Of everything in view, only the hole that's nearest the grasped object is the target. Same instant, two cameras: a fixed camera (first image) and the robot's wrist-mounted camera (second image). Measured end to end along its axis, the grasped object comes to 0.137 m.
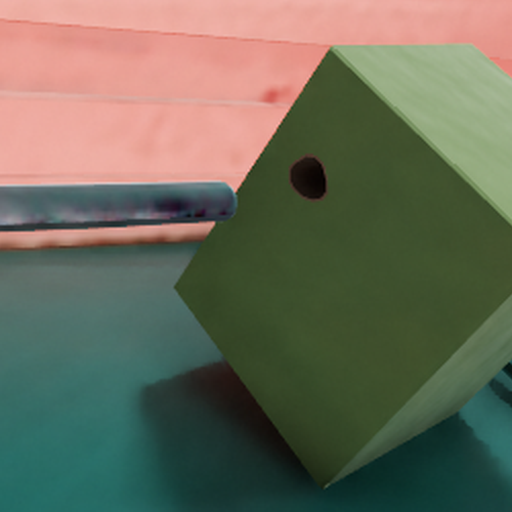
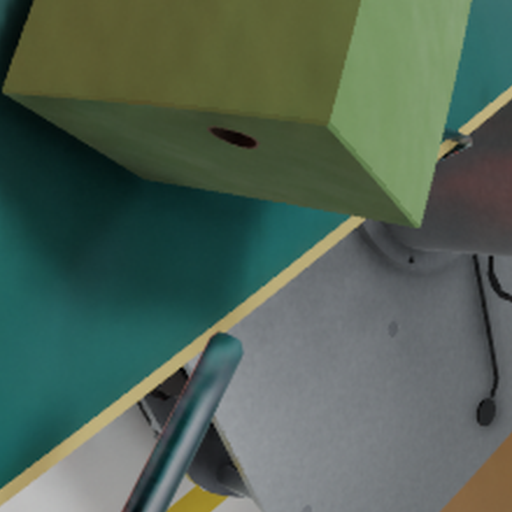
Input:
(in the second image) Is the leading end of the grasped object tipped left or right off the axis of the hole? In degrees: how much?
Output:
9 degrees right
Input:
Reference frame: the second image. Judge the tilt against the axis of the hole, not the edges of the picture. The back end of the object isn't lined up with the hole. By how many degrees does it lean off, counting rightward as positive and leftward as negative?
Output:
-9°
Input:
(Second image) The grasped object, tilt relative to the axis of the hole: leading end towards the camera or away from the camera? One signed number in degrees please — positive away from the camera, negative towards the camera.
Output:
8
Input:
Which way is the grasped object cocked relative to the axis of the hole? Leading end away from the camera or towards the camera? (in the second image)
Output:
Away
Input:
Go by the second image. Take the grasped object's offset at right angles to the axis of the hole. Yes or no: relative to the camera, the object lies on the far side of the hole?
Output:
Yes
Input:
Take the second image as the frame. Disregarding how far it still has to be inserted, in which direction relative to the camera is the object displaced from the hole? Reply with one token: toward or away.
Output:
away
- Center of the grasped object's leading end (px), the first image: (229, 201)
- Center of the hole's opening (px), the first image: (308, 179)
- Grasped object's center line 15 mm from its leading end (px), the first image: (133, 203)
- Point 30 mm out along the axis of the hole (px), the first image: (176, 203)
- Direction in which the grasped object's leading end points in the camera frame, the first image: [0.84, 0.01, 0.54]
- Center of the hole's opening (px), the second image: (232, 137)
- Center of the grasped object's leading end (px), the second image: (231, 337)
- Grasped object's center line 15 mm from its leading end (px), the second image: (186, 430)
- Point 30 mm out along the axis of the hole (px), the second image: (173, 333)
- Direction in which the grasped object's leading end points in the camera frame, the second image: [0.45, -0.88, 0.17]
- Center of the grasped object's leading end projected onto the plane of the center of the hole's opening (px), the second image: (284, 157)
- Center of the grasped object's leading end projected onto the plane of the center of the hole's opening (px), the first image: (350, 178)
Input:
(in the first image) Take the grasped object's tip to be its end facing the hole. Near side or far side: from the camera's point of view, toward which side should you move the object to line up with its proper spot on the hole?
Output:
Far side
